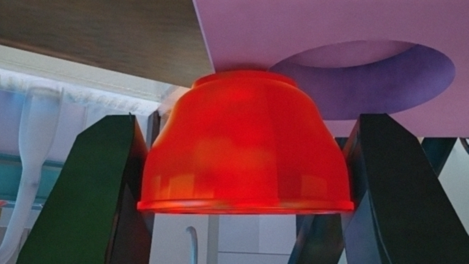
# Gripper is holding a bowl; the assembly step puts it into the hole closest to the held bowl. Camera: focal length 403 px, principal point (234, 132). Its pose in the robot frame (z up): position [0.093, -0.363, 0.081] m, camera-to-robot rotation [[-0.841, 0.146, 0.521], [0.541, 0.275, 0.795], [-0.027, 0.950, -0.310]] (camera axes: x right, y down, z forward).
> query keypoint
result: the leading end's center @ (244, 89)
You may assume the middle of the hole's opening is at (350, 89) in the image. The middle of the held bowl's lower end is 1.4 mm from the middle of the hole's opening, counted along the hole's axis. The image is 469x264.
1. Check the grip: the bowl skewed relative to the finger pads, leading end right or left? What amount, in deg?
0°
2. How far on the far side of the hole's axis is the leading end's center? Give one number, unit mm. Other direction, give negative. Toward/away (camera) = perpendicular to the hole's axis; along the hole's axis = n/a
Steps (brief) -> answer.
Leading end at (244, 89), hole at (350, 89)
Gap along the axis ≈ 1.4 mm
Pushed straight in, it lands at (244, 84)
Its miss has a component of 9.1 px to the near side
Scale that way ≈ 1.74 px/mm
Offset = 9.1 / 1.74 = 5.2 mm
So: -5.2
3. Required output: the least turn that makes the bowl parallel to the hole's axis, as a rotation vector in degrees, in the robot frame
[5, -2, 0]
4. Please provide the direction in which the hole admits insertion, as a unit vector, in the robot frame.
[0.00, 0.00, -1.00]
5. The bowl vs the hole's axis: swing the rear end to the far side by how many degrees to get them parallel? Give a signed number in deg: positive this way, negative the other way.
-6
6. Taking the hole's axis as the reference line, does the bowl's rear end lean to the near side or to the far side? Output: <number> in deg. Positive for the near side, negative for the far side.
-6
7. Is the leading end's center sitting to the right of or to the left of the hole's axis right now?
Left
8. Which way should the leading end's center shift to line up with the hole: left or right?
Right
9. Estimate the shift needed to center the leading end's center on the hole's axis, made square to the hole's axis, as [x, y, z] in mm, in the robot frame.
[-20.7, 14.8, 0.0]
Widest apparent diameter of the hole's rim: 199 px
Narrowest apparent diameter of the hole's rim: 78 px
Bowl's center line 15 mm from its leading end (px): (244, 152)
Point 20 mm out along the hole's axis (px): (355, 170)
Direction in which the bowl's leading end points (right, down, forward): [0.00, -0.98, 0.22]
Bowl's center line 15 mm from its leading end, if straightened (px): (243, 150)
